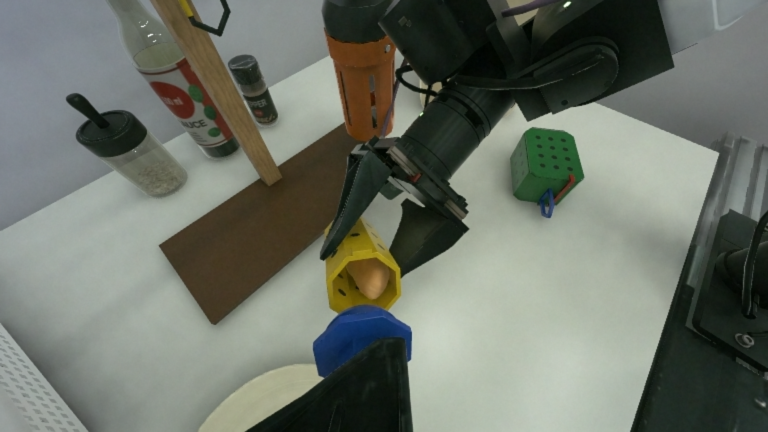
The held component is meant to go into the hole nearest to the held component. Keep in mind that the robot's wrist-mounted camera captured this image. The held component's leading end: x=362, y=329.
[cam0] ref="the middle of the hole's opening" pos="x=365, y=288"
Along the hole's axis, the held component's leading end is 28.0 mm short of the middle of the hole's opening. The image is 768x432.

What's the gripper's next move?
Tilt the held component's back end 5° right and 10° closer to the camera, pivoting on its leading end. Shift the held component 7.5 mm right and 5.7 mm closer to the camera. Then guide it straight in.
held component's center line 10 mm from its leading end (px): x=363, y=345
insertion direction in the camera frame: [-0.22, -0.25, 0.94]
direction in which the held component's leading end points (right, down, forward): [-0.17, -0.43, 0.89]
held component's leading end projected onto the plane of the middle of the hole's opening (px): x=355, y=299
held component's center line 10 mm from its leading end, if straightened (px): x=364, y=342
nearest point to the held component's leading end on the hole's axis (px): x=373, y=316
